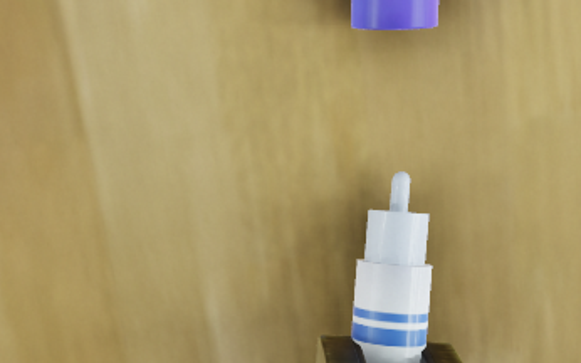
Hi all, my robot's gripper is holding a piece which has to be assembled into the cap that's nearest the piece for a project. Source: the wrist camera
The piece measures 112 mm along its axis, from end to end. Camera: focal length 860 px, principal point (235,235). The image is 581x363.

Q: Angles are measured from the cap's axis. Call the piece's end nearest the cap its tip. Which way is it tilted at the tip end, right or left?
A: right

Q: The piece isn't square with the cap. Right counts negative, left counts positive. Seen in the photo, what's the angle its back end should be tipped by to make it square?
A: -3°

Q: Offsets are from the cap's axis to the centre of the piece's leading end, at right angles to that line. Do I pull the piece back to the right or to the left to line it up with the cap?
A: left

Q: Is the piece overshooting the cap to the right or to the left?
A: right

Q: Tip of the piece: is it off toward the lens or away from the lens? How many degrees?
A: Away from the lens, 15°

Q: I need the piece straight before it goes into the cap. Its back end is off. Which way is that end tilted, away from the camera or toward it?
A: Toward the camera.
